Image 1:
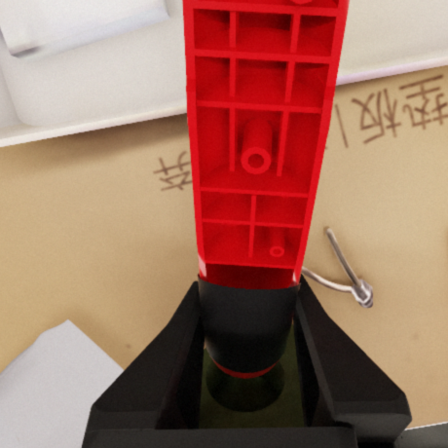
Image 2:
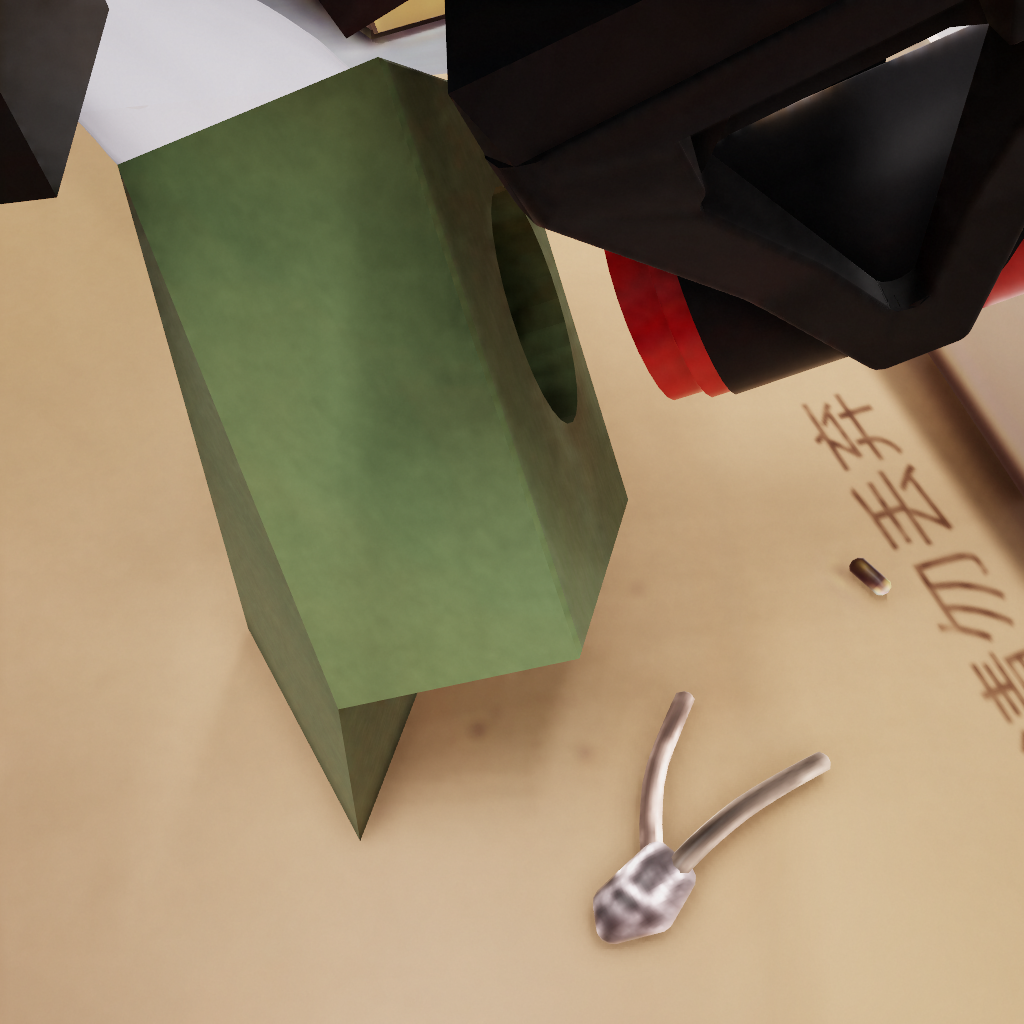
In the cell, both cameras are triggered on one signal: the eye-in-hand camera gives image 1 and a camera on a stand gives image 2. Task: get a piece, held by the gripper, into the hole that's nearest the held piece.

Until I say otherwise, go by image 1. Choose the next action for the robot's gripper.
Swing the piece's tail end 7° to the far side, pivoting on its leading end. Shift the piece 6.4 mm to the near side. Then guide it straight in.
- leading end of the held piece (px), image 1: (245,346)
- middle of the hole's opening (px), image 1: (245,376)
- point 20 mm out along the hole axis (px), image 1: (245,352)
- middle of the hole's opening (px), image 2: (537,306)
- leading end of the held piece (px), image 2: (643,301)
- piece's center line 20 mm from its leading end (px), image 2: (758,257)
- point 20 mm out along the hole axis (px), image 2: (653,269)
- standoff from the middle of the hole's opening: 16.6 mm
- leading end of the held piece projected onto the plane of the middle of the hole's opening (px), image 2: (550,330)
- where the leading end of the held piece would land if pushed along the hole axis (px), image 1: (245,366)
